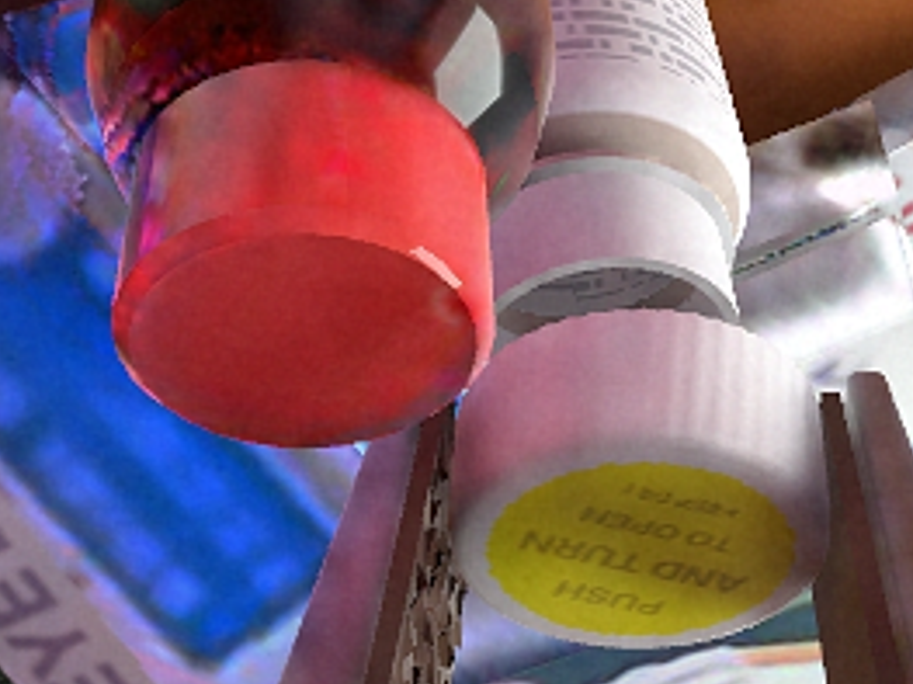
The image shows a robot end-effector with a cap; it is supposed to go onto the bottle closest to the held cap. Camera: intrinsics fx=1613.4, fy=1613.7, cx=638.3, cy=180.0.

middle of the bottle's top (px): x=603, y=355
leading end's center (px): x=638, y=429
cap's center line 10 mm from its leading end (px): x=640, y=511
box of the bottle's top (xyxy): [462, 258, 741, 442]
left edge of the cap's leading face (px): x=458, y=442
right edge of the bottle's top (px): x=743, y=331
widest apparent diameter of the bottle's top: 284 px
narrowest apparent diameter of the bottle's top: 181 px
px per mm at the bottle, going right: 9.1
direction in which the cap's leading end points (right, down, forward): [-0.01, -0.69, 0.72]
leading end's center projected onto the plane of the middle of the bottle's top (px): x=622, y=339
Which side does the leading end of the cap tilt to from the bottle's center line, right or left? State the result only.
right
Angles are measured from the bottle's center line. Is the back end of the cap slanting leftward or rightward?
It slants leftward.
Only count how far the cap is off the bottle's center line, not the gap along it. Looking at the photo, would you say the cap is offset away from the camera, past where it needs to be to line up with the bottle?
No
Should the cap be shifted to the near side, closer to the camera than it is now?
No
